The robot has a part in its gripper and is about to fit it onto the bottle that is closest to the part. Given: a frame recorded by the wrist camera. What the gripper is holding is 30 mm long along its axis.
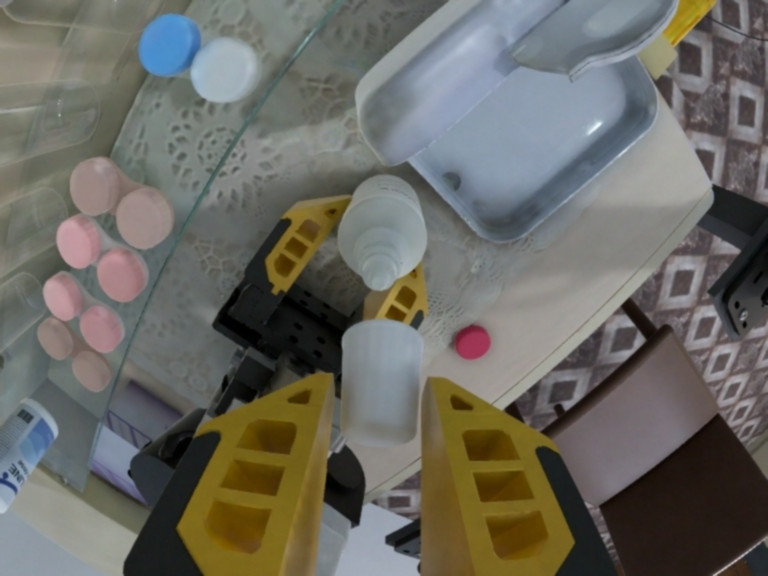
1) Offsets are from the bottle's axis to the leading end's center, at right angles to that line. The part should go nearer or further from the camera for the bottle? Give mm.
Nearer, 3.6 mm.
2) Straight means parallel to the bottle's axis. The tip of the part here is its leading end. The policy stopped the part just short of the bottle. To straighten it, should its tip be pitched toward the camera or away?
Its tip should be pitched away from the camera.
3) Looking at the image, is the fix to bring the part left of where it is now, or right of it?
The fix is to bring it left.
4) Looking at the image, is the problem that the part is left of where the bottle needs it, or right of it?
It's right of it.
